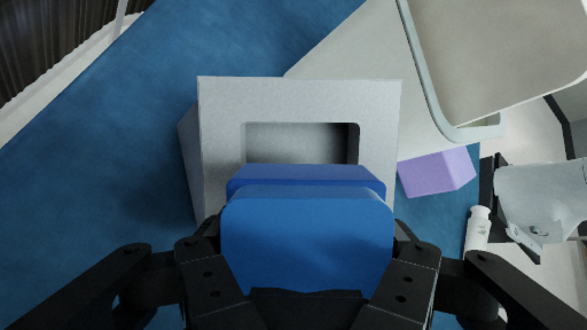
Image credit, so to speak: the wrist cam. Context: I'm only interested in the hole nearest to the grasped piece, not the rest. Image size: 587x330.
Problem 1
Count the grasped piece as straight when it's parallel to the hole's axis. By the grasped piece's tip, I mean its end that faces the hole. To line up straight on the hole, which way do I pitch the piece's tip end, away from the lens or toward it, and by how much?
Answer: Toward the lens, 1.7°
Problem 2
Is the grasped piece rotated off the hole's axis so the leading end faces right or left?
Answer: right
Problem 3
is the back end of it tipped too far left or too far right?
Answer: left
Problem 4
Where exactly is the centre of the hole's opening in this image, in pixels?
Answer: (299, 180)
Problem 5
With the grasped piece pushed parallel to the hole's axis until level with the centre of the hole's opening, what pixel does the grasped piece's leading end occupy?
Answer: (300, 211)
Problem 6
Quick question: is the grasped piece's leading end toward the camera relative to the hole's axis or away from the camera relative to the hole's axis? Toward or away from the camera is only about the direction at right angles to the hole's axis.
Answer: away
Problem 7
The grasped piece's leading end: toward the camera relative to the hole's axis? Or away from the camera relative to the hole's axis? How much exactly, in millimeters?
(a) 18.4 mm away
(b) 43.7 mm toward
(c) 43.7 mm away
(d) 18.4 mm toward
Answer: a
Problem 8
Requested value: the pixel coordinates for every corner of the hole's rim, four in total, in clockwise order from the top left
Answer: (239, 121), (360, 122), (354, 234), (242, 235)
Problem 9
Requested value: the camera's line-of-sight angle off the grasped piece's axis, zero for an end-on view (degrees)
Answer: 21.6°
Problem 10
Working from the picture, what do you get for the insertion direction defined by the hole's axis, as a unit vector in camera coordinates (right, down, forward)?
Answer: [-0.05, -0.20, 0.98]
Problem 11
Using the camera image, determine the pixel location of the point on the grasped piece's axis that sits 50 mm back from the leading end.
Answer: (305, 272)
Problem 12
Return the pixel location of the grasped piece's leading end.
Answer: (303, 223)
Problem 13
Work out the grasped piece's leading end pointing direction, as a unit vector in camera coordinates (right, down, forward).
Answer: [0.01, -0.19, 0.98]
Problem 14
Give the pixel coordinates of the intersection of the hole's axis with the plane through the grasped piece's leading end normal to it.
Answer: (302, 189)
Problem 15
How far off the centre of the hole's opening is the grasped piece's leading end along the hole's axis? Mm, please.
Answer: Unclear at this size: about 10 to 29 mm. A closer look would settle it.
